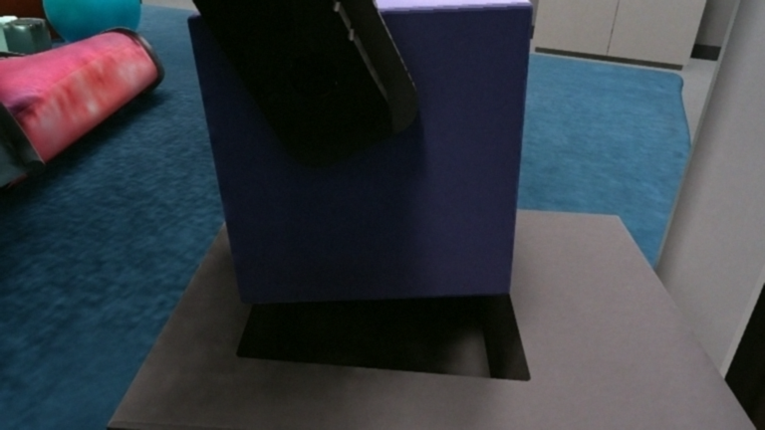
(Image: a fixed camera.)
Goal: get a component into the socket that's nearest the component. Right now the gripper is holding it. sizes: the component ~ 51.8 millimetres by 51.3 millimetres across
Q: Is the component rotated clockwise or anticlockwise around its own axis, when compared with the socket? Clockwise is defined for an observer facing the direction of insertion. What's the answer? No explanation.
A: anticlockwise

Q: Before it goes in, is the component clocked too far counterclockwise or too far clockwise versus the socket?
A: counterclockwise

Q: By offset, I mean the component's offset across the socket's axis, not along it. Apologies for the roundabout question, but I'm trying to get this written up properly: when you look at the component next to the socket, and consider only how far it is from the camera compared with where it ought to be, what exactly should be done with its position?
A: Move it closer to the camera

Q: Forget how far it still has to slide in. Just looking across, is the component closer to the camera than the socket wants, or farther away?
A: farther away
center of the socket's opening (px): (383, 284)
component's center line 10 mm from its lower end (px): (367, 193)
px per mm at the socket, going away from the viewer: 2.6
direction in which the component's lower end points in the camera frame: [0.04, 0.88, 0.48]
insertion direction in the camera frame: [-0.05, 0.88, 0.47]
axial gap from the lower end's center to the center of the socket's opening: 8.2 mm
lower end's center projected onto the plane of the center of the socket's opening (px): (368, 263)
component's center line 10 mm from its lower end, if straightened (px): (371, 192)
